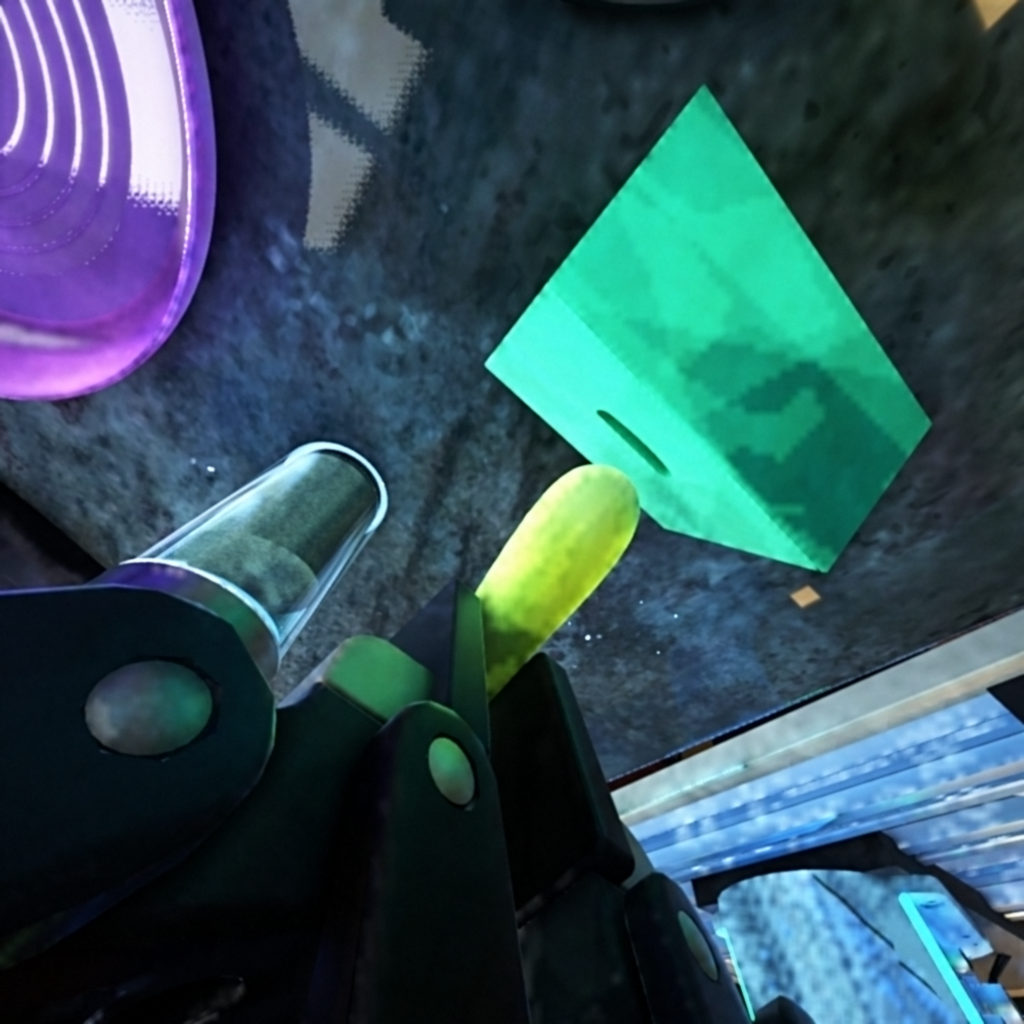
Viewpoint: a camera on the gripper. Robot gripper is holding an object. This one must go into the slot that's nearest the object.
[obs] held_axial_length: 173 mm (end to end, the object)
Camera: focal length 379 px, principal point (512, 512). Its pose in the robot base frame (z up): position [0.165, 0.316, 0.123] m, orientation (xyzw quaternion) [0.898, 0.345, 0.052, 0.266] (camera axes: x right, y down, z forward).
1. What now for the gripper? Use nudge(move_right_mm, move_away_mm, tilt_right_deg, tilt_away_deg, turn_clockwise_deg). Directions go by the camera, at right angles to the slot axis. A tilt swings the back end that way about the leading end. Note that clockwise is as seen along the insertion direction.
nudge(-1.7, 0.1, 0, 6, 0)
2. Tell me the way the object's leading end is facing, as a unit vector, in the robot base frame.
[0.04, 0.81, -0.58]
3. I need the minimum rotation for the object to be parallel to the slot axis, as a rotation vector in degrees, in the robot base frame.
[6, 1, 2]
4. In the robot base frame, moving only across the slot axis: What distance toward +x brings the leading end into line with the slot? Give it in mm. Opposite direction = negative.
-1.5
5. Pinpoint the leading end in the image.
(622, 476)
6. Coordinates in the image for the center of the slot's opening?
(636, 444)
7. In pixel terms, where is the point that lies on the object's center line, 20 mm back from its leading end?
(568, 549)
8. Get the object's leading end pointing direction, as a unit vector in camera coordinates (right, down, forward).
[0.61, -0.78, 0.15]
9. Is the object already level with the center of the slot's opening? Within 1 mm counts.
No
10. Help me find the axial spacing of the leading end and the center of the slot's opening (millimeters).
7.5
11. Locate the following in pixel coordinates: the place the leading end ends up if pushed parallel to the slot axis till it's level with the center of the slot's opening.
(643, 448)
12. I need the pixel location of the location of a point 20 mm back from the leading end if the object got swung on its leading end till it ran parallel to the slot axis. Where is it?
(567, 550)
